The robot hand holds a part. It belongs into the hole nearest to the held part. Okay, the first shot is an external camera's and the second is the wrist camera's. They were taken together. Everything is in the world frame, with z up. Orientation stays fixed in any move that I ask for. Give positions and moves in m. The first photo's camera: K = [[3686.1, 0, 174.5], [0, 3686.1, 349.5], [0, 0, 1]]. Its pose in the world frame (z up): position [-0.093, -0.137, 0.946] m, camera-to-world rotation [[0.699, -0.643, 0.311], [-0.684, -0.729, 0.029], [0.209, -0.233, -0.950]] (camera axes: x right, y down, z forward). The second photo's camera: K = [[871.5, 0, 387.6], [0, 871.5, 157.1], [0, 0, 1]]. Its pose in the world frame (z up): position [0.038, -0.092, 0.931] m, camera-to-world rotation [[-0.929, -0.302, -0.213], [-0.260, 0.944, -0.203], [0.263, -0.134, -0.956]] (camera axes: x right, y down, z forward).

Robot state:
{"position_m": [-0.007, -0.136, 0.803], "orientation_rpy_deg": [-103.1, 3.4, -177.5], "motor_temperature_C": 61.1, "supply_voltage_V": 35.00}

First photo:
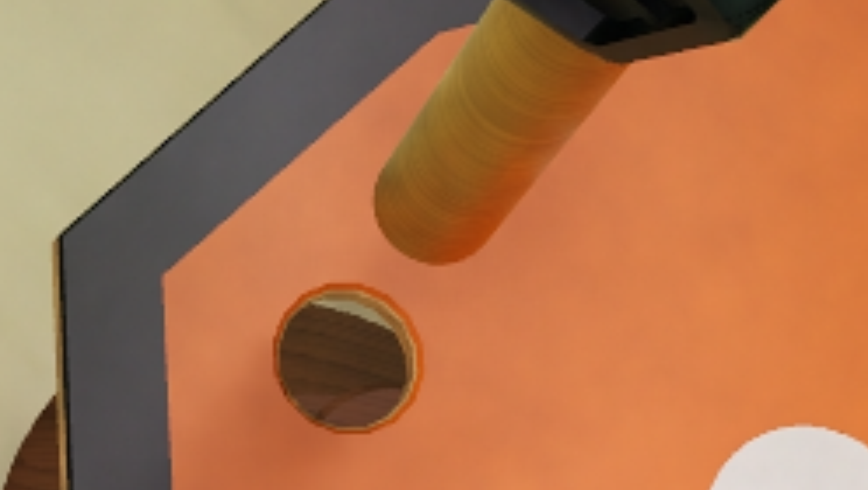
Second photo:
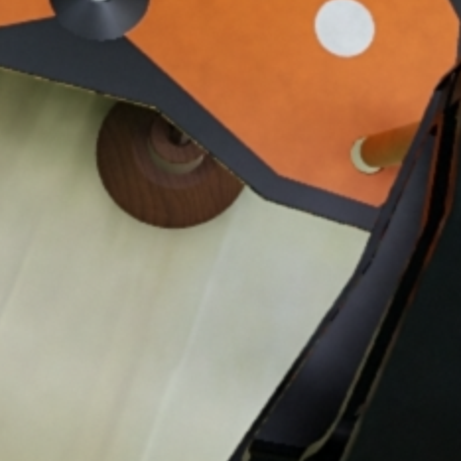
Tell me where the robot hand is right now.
[-0.007, -0.136, 0.803]
